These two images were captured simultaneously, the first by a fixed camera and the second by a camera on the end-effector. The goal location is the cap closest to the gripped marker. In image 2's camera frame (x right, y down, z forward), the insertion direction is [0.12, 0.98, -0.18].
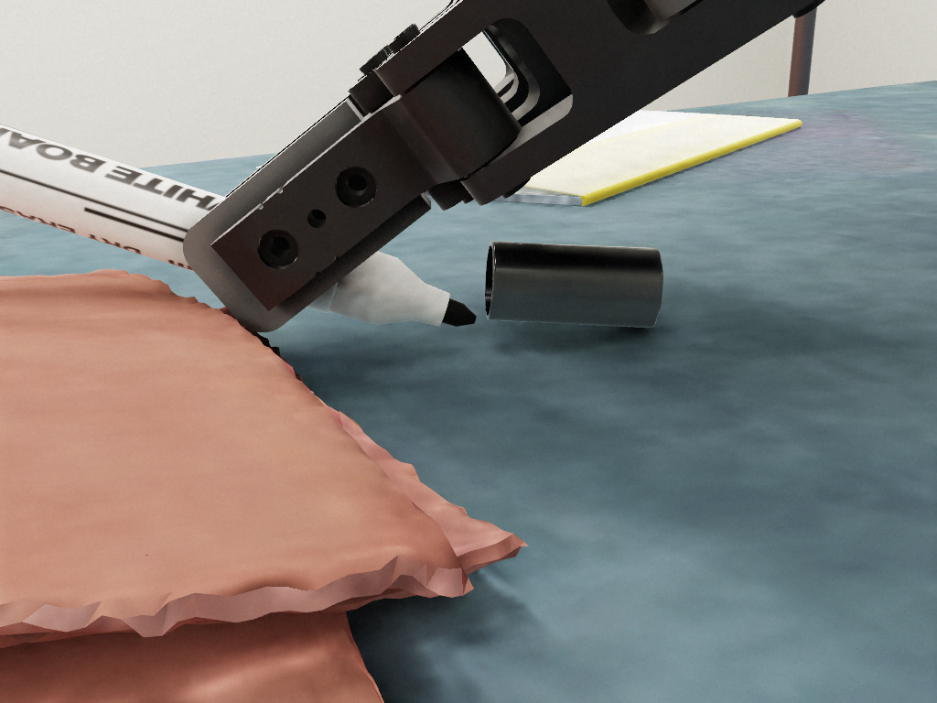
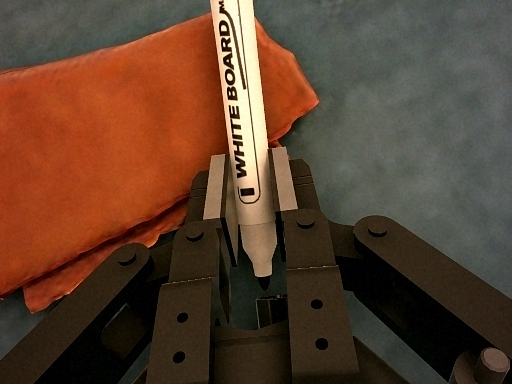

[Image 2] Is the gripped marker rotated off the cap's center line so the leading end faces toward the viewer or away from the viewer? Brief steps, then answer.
If it were straight, the gripped marker would be seen about 87° from end-on
It's seen about 71° from end-on
Its rear end leans 87 - 71 = 16° toward the viewer, so its leading end points away from the viewer
Answer: Away
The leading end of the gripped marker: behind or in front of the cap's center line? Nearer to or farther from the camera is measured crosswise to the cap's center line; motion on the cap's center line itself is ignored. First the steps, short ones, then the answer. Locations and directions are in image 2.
Image 2: leading end at x=265, y=289, cap at x=275, y=296
Image 1: leading end at x=475, y=319, cap at x=489, y=280
Let g be the gap along the axis, d the offset away from image 2's camera, and s the offset to the right in image 2
s ≈ -3.6 mm
In image 2 it looks 3.0 mm out along the axis: 1.0 g + 0.07 d = 3.0
In image 1 it looks 7.3 mm across the axis (down is positive): 0.98 d - 0.18 s = 7.3
Solving: g = 2.5 mm, d = 6.8 mm
Answer: Behind
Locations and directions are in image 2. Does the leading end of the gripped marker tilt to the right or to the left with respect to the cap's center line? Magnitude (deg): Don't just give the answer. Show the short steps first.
Leading end at x=265, y=289
50 mm back along its center line: x=249, y=156
If it were straight, that would be at x=249, y=161
The difference has a component of 0.9 px to the right
At about 2.62 px/mm, that's 0.9 / 2.62 = 0.3 mm
Its rear end leans asin(0.3 / 50) = 0° that way
Answer: 0°
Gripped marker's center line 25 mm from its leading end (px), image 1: x=344, y=277
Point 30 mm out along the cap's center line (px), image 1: x=326, y=273
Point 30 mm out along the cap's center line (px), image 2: x=265, y=214
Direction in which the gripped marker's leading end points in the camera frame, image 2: [0.12, 0.99, 0.09]
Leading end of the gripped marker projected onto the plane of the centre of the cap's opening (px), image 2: x=266, y=296
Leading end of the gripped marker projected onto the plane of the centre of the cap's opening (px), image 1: x=488, y=320
